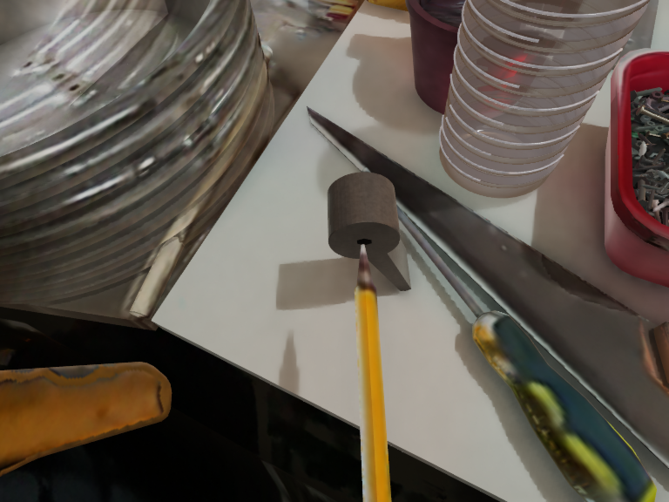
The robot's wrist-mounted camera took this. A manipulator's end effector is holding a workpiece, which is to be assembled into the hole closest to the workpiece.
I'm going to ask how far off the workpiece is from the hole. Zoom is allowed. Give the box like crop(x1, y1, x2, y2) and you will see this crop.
crop(290, 150, 460, 320)
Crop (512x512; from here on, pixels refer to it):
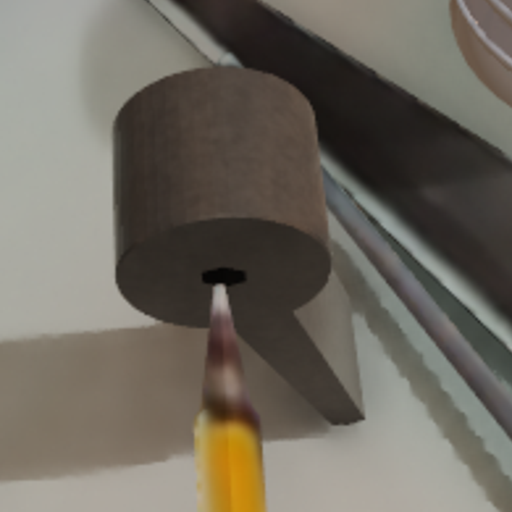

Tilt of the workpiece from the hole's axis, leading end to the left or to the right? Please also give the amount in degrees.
1° right

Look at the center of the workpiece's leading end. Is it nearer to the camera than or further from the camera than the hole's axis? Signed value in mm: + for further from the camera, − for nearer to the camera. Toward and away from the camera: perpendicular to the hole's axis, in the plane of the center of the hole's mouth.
-20.6

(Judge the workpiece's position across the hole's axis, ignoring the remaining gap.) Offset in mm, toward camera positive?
20.6 mm
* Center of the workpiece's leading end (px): (219, 286)
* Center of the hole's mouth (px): (223, 277)
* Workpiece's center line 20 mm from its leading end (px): (225, 398)
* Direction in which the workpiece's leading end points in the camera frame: [-0.02, -0.87, 0.50]
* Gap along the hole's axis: 14.0 mm
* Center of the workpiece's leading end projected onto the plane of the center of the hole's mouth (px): (213, 214)
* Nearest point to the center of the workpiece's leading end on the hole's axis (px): (228, 345)
